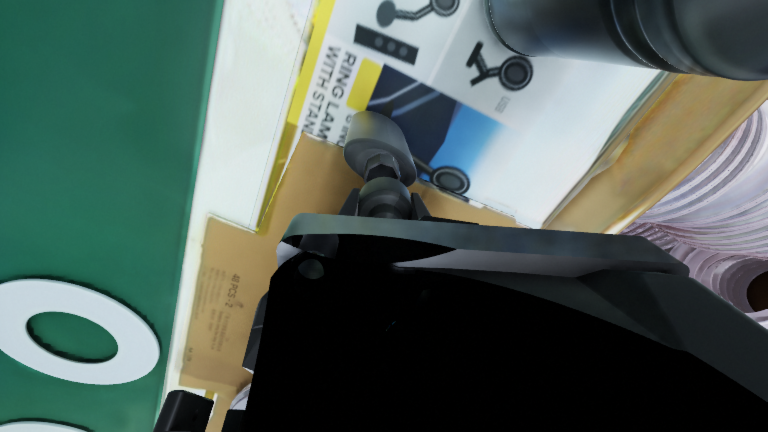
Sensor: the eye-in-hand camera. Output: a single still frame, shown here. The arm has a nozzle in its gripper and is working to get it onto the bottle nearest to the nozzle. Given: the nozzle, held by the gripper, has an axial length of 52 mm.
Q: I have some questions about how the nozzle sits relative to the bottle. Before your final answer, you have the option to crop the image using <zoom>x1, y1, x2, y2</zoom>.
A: <zoom>320, 120, 430, 230</zoom>
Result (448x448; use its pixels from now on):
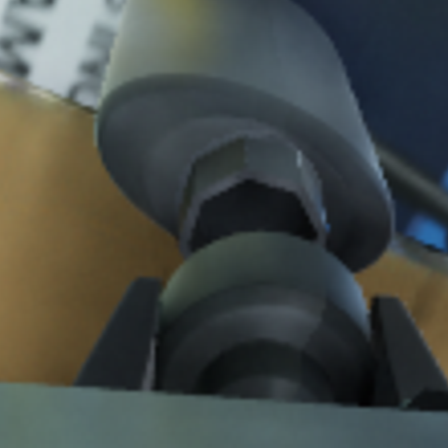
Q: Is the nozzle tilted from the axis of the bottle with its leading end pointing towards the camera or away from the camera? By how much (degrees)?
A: 0 degrees
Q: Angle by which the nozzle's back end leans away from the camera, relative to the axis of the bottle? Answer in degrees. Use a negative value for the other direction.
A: 0
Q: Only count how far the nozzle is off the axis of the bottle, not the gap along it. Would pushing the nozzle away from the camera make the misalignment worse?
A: Yes
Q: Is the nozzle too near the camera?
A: No
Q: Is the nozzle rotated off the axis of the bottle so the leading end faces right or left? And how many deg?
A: right, 2 degrees
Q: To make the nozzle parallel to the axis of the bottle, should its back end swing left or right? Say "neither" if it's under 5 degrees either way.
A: neither
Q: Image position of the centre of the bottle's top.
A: (253, 240)
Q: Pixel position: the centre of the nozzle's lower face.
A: (262, 328)
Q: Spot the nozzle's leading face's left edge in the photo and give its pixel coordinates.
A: (156, 336)
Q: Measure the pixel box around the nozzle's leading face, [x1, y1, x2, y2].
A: [156, 230, 368, 418]
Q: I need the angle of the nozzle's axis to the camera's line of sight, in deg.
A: 27 degrees
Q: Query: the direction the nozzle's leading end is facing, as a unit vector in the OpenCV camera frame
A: [-0.01, -0.51, 0.86]
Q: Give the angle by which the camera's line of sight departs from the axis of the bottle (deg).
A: 24 degrees
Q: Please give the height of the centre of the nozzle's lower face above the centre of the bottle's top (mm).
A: 23.5 mm
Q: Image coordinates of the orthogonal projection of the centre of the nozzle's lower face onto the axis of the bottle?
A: (259, 317)
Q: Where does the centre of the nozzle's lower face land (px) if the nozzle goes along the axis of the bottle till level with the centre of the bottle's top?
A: (255, 250)
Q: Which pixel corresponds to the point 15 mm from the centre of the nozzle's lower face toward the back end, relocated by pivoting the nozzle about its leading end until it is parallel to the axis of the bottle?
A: (267, 390)
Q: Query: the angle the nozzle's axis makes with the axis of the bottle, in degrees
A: 2 degrees
